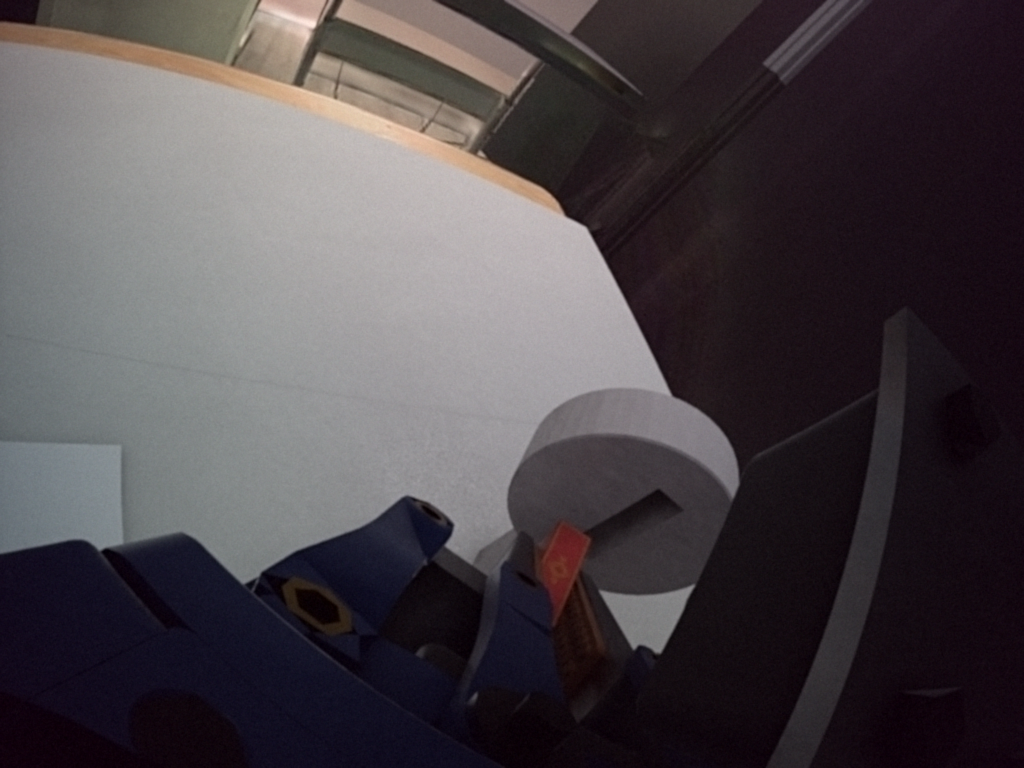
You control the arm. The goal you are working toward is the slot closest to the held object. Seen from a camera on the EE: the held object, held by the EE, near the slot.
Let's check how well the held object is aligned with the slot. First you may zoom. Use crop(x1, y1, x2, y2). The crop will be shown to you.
crop(430, 360, 780, 710)
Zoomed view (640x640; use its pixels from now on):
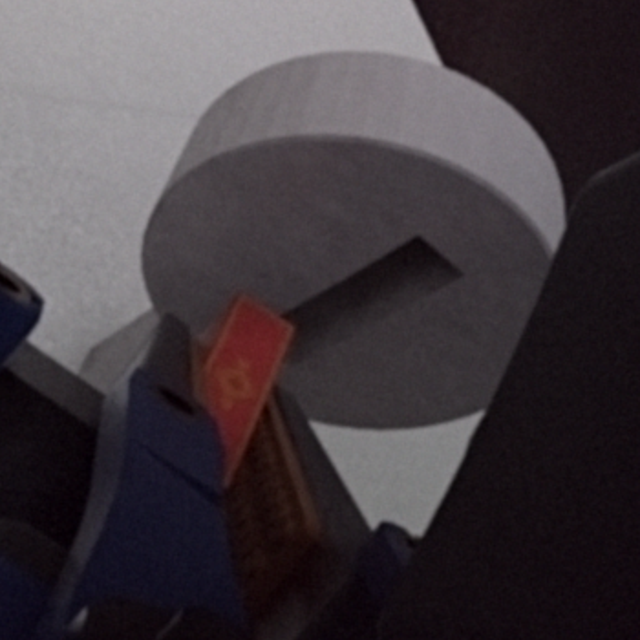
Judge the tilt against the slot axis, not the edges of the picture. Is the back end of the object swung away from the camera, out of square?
No
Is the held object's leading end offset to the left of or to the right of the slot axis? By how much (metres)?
Left, 0.0199 m
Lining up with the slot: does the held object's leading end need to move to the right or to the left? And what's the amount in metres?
Right, 0.0199 m
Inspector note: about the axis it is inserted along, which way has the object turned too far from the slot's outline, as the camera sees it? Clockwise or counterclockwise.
counterclockwise
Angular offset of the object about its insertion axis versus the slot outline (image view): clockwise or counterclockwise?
counterclockwise
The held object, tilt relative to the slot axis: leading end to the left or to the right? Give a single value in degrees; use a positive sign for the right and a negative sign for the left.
4
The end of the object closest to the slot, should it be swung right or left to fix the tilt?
It should be swung left.
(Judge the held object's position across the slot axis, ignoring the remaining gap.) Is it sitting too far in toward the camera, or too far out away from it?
Too far out away from it
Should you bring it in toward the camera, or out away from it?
In toward the camera
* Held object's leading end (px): (203, 374)
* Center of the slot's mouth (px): (346, 309)
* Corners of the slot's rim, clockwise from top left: (241, 336), (418, 234), (465, 274), (285, 369)
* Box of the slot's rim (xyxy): [241, 234, 465, 369]
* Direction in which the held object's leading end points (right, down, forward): [0.38, -0.43, 0.82]
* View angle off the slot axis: 49°
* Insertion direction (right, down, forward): [0.33, -0.52, 0.79]
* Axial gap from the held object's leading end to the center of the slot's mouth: 0.0170 m
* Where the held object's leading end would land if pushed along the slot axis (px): (231, 302)
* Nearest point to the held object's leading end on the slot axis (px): (326, 386)
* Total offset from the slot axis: 0.0211 m
